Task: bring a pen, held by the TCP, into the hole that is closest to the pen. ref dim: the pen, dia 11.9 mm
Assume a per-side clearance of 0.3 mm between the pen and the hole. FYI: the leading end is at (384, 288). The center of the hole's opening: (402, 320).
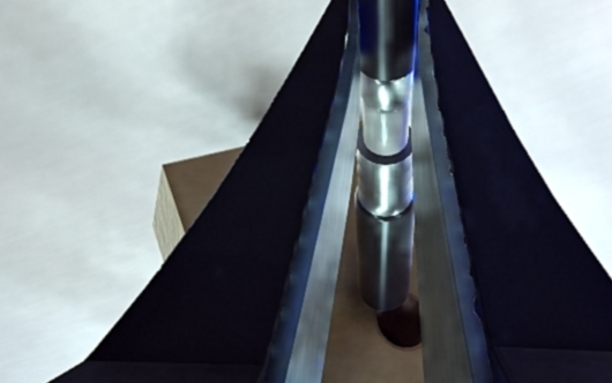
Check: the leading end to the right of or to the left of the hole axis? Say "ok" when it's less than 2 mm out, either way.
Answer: left

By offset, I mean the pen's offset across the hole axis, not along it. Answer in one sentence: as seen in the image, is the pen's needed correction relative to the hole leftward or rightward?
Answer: Its needed correction is rightward.

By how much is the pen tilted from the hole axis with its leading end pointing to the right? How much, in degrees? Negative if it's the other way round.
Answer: 16.4

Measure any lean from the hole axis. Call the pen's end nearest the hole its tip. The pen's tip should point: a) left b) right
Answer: a

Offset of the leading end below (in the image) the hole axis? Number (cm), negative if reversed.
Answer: -0.62

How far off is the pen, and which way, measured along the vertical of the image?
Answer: 6.2 mm toward the top

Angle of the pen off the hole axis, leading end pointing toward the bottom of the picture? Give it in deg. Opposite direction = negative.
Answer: 0.6
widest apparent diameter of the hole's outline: 57 px
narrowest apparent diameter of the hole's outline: 48 px
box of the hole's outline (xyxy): [376, 293, 428, 347]
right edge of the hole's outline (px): (428, 323)
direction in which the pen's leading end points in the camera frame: [0.01, 0.71, 0.71]
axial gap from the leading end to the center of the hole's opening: 0.16 cm
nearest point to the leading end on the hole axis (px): (405, 317)
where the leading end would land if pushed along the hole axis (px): (382, 291)
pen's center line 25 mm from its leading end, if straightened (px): (418, 236)
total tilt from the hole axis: 16.4°
